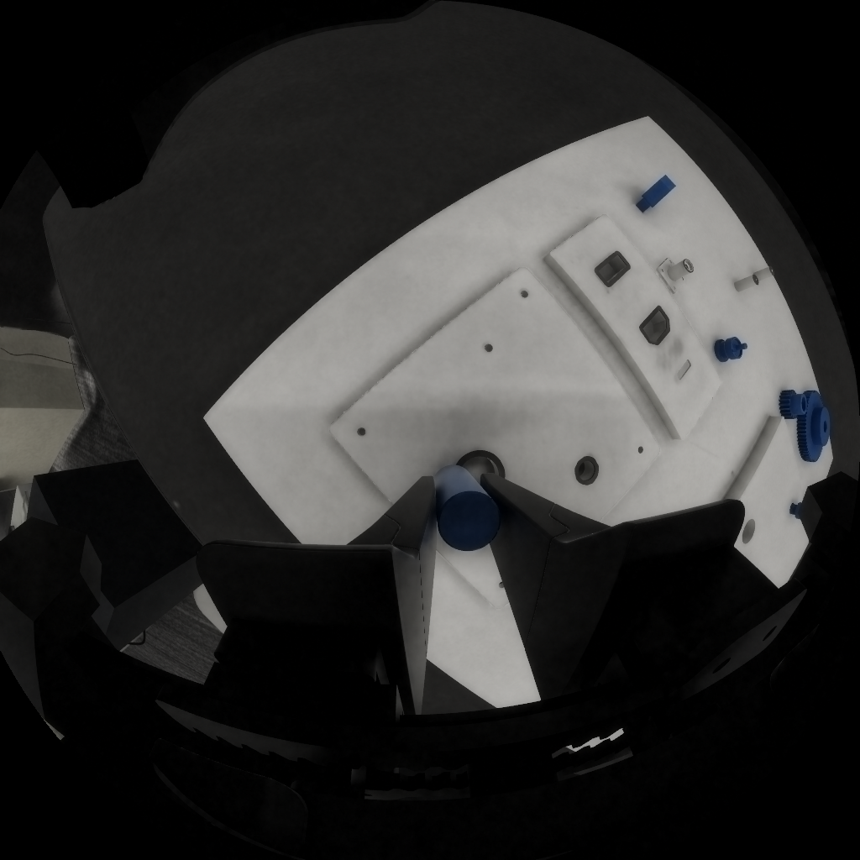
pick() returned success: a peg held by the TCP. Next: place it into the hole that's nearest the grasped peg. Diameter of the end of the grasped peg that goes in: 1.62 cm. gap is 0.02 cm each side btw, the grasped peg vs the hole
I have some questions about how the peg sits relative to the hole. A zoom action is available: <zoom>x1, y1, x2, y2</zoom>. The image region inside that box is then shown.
<zoom>360, 420, 520, 580</zoom>
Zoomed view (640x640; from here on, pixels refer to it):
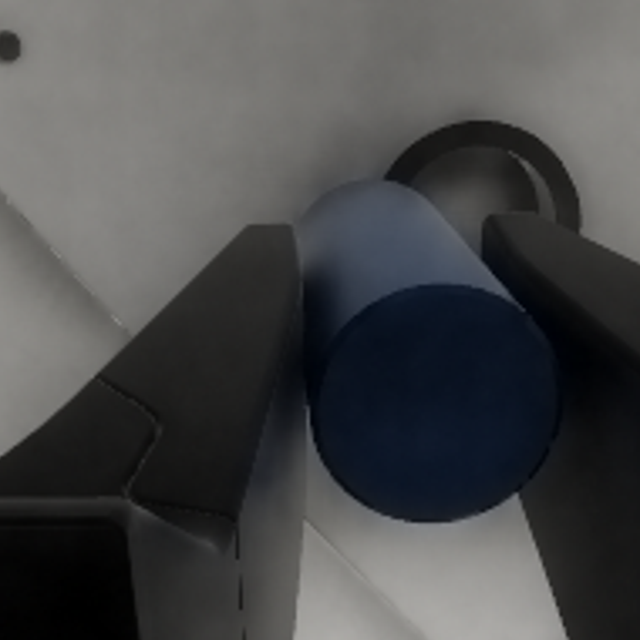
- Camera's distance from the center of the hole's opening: 13.5 cm
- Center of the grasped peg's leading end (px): (370, 257)
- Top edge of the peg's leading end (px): (371, 177)
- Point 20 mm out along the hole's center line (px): (521, 265)
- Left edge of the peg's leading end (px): (289, 258)

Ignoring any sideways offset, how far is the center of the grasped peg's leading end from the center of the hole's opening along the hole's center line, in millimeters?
Unclear when looking along the axis: roughly 0 to 9 mm. A side view would help.
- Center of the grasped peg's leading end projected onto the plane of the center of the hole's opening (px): (368, 254)
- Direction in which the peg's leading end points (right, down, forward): [-0.03, -0.03, 1.00]

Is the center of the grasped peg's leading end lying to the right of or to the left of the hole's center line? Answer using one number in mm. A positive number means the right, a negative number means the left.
-11.0

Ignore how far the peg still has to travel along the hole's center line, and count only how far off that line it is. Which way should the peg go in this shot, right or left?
It should go right.
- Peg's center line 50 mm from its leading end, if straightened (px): (461, 406)
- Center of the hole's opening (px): (477, 227)
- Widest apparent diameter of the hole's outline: 166 px
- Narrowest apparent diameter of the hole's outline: 157 px
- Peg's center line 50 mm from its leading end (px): (448, 409)

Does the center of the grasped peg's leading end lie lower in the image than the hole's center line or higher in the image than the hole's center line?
Lower

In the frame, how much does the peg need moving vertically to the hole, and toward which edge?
2.6 mm, toward the top edge
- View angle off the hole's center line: 15°
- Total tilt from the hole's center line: 1°
